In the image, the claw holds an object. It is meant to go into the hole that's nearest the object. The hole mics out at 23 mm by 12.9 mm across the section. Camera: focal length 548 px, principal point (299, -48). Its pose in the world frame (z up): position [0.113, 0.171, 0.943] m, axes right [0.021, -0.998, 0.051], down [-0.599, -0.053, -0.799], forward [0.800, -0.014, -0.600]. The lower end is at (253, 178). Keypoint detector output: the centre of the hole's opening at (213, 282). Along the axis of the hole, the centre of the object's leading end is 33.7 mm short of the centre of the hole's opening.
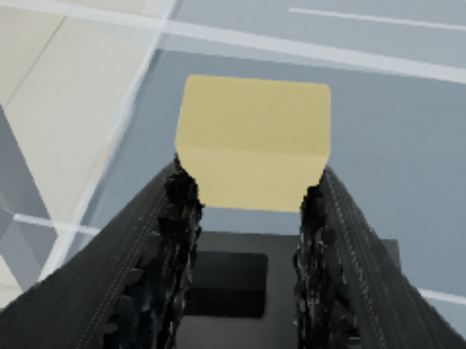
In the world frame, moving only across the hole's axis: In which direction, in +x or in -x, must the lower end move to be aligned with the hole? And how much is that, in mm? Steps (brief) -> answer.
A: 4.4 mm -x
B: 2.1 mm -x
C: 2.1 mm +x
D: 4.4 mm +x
Move right ≈ -8.9 mm, along [0.16, -0.99, 0.00]
Move away from the camera ≈ -3.0 mm, along [0.99, 0.16, 0.00]
x: -8.9 × 0.16 + -3.0 × 0.99 = -4.4 mm
Answer: A
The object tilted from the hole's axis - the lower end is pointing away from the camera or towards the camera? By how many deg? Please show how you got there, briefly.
Lower end at (253, 178)
30 mm back along its center line: (255, 118)
If it were straight, that would be at (253, 69)
The difference has a component of 43.8 px towards the camera
At about 5.48 px/mm, that's 43.8 / 5.48 = 8.0 mm
Its tail end leans asin(8.0 / 30) = 15° that way, so its lower end points away from the camera
Answer: 15° away
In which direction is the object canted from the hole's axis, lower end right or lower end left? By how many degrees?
1° right
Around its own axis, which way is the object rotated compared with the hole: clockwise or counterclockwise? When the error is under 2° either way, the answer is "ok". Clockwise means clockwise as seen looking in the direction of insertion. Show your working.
Across its lower end, its midline runs from (196, 175) to (310, 182)
Matched to the hole, that would run from (196, 175) to (310, 182)
So it's rolled about 0°
Answer: ok
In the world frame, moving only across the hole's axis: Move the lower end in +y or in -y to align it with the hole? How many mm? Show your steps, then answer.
Move right ≈ -8.9 mm, along [0.16, -0.99, 0.00]
Move away from the camera ≈ -3.0 mm, along [0.99, 0.16, 0.00]
y: -8.9 × -0.99 + -3.0 × 0.16 = 8.3 mm
Answer: 8.3 mm +y
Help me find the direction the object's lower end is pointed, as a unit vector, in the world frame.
[0.26, 0.03, -0.96]
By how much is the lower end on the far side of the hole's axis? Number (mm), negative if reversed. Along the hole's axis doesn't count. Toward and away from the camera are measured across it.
+3.0
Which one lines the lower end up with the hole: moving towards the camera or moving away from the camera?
towards
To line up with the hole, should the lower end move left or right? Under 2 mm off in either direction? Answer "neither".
left
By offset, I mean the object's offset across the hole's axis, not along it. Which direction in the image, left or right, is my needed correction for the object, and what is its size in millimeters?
Left, 8.9 mm
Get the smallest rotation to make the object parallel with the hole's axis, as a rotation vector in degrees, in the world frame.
[-2, 15, 0]
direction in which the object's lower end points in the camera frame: [-0.07, 0.61, 0.79]
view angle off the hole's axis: 23°
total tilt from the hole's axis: 15°
